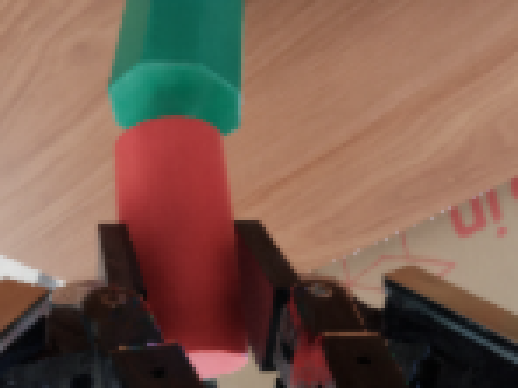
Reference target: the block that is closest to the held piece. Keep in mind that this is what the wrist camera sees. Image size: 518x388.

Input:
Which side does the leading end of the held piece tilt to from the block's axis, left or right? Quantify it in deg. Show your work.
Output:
Leading end at (168, 145)
50 mm back along its center line: (183, 324)
If it were straight, that would be at (147, 315)
The difference has a component of 37.7 px right
At about 4.21 px/mm, that's 37.7 / 4.21 = 9.0 mm
Its rear end leans asin(9.0 / 50) = 10° that way, so its leading end points left
Answer: Left, 10°

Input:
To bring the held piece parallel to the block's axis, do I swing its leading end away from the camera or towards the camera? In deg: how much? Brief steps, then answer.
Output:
If it were straight, the held piece would be seen about 53° from end-on
It's seen about 59° from end-on
Its rear end leans 59 - 53 = 6° away from the camera, so its leading end points towards the camera
Answer: Away, 6°

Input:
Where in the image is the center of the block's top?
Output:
(175, 109)

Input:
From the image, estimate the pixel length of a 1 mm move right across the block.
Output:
3.5

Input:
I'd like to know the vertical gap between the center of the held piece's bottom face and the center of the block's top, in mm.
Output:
14.3 mm

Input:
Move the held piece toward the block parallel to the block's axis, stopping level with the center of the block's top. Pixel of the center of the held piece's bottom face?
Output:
(173, 106)
